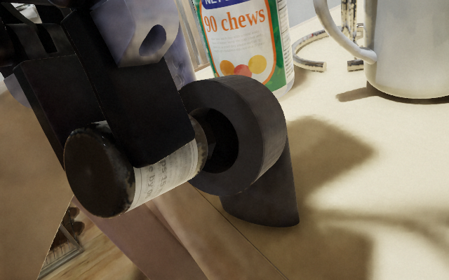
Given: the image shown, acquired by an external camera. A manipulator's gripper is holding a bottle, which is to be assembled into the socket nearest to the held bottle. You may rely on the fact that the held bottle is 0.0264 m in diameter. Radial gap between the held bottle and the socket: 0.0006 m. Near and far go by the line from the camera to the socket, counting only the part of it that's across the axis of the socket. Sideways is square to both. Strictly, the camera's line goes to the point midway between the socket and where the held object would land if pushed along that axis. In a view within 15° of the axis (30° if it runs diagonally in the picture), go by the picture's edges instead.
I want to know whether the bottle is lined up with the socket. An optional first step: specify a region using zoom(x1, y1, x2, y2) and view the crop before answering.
zoom(0, 10, 270, 280)
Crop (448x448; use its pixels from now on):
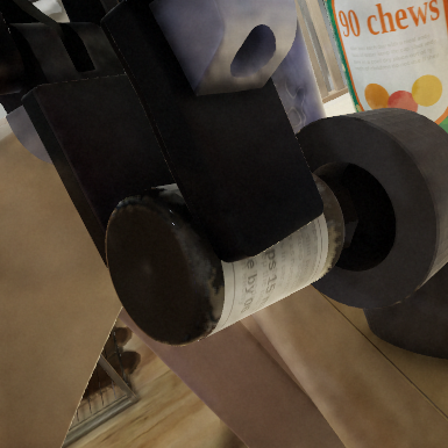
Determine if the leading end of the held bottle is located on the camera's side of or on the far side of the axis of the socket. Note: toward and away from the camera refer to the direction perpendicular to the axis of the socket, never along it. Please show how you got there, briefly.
Leading end at (325, 215), socket at (345, 217)
Gap along the axis ≈ 3.8 mm
Pushed straight in, it lands at (334, 210)
Its miss has a component of 7.0 px away from the camera
Scale that way ≈ 3.22 px/mm
Offset = 7.0 / 3.22 = 2.2 mm
Answer: Far side
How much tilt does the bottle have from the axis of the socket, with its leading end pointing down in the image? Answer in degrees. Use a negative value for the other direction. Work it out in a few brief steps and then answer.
Leading end at (325, 215)
30 mm back along its center line: (227, 247)
If it were straight, that would be at (230, 257)
The difference has a component of 11.0 px up in the image
At about 5.37 px/mm, that's 11.0 / 5.37 = 2.0 mm
Its rear end leans asin(2.0 / 30) = 4° that way, so its leading end points down in the image
Answer: 4
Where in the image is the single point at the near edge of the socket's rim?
(389, 197)
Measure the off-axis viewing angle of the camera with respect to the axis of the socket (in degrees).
38°
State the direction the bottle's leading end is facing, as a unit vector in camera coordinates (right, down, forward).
[0.53, -0.20, 0.83]
